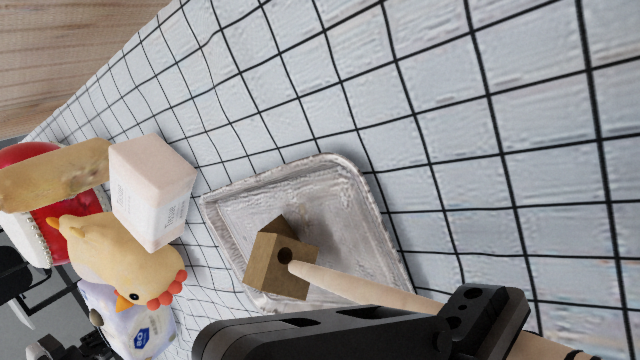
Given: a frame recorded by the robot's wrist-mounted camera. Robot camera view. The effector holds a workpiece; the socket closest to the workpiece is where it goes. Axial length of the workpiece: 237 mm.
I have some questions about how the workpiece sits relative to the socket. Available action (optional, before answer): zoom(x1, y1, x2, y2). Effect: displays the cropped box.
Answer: zoom(250, 200, 350, 300)
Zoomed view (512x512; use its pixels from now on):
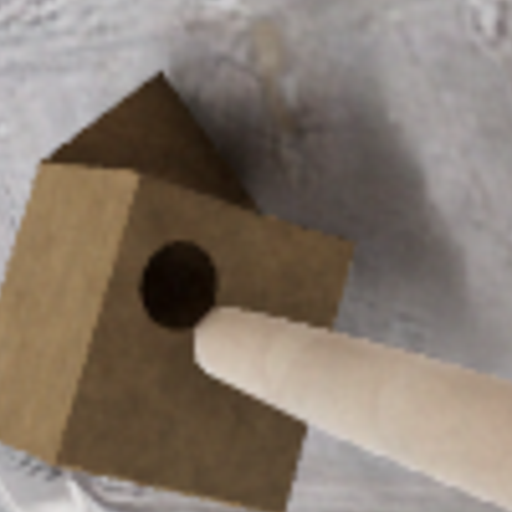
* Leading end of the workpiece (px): (224, 341)
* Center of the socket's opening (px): (180, 285)
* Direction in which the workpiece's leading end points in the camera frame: [-0.44, 0.09, 0.89]
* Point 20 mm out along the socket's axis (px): (235, 297)
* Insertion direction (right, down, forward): [-0.54, 0.09, 0.84]
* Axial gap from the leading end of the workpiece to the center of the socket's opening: 14.0 mm
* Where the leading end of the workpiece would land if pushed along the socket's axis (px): (186, 331)
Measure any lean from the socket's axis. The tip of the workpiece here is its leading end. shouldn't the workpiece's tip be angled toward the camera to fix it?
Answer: yes
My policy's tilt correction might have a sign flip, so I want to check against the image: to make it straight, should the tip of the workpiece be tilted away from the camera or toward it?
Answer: The tip should be tilted toward the camera.
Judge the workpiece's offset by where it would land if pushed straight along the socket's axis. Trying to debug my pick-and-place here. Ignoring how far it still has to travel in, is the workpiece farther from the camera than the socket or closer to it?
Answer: Farther
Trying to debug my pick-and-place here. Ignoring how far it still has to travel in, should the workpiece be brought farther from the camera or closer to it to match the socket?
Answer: Closer
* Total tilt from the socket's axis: 6.7°
